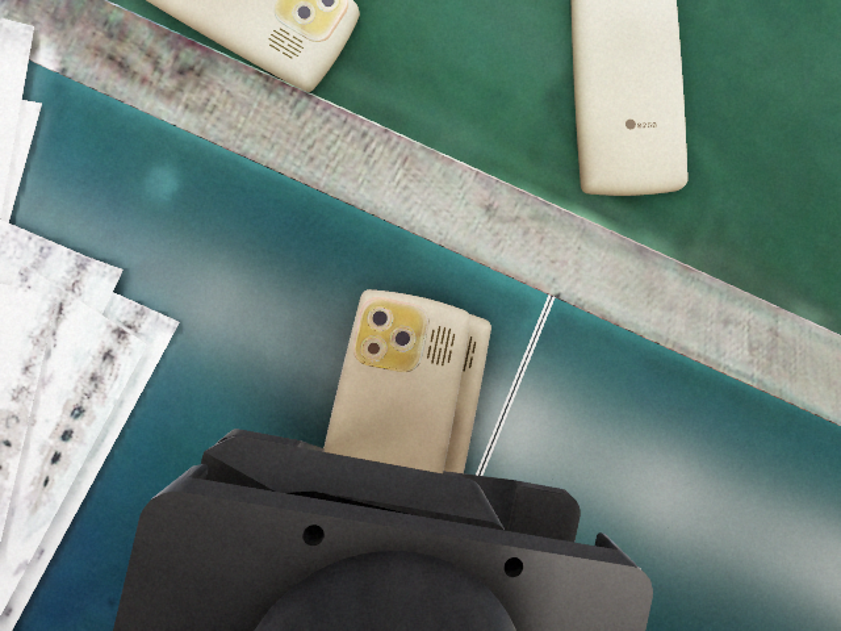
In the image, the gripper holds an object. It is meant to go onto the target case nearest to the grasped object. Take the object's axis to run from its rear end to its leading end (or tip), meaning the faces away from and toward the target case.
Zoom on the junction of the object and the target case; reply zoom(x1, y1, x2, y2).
zoom(180, 171, 640, 631)
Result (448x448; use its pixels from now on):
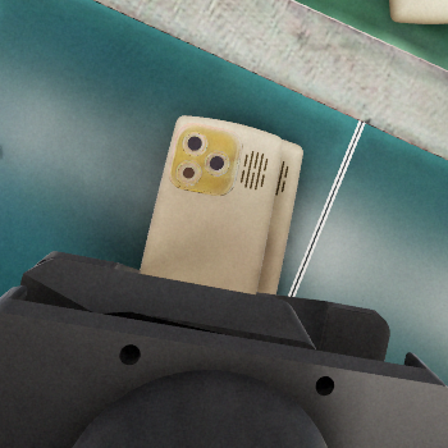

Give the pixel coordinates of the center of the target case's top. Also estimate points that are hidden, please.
(226, 267)

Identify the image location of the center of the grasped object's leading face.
(202, 264)

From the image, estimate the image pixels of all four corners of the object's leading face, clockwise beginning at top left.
(174, 110), (287, 134), (230, 417), (111, 401)

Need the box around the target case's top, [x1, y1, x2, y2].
[151, 128, 298, 408]

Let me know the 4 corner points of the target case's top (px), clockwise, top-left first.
(205, 128), (298, 147), (247, 408), (151, 391)

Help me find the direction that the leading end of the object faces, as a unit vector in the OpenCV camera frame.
[-0.11, 0.02, 0.99]

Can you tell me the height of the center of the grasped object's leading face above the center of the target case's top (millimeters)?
3.9

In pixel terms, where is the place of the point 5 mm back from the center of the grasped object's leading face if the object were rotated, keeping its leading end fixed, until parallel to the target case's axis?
(201, 267)

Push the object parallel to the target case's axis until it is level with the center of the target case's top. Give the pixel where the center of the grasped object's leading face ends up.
(202, 261)

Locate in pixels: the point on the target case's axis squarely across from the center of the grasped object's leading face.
(226, 270)

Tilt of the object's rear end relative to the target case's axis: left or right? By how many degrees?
4° right

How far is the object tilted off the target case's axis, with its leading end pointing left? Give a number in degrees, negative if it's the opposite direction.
4

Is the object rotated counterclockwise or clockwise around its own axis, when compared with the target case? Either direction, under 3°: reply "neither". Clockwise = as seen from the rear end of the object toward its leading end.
neither

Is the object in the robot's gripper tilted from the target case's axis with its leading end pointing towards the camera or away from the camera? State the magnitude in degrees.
0°

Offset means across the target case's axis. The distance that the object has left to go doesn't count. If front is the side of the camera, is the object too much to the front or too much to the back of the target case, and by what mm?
Too much to the front, 2.2 mm.
